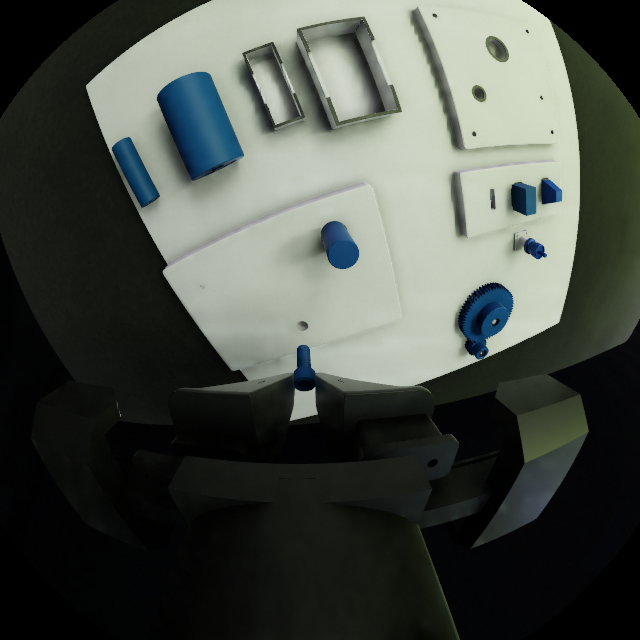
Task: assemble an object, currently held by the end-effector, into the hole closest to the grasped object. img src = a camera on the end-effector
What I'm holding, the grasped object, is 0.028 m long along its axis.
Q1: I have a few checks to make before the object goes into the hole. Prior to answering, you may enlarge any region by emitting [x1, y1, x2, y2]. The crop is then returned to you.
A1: [260, 290, 370, 400]
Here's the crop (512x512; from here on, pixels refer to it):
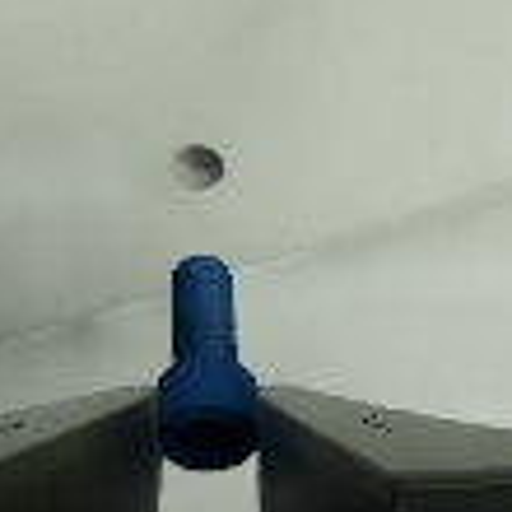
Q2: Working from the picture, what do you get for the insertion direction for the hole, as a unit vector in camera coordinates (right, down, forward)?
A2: [-0.08, -0.58, 0.81]
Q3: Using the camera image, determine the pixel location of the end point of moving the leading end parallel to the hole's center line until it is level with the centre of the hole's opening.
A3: (195, 128)
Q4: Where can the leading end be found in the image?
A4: (202, 277)
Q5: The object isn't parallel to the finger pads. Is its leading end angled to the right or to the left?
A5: Left
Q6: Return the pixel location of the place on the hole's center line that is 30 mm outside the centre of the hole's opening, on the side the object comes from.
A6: (201, 297)
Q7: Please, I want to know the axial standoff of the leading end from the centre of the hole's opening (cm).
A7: 3.5 cm
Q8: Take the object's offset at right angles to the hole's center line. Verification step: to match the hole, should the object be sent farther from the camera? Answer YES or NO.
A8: YES
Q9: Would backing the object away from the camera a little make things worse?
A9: No
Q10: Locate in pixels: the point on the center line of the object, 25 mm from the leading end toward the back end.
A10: (207, 418)
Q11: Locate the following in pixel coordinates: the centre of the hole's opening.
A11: (195, 169)
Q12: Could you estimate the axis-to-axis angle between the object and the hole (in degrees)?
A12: 0.7°
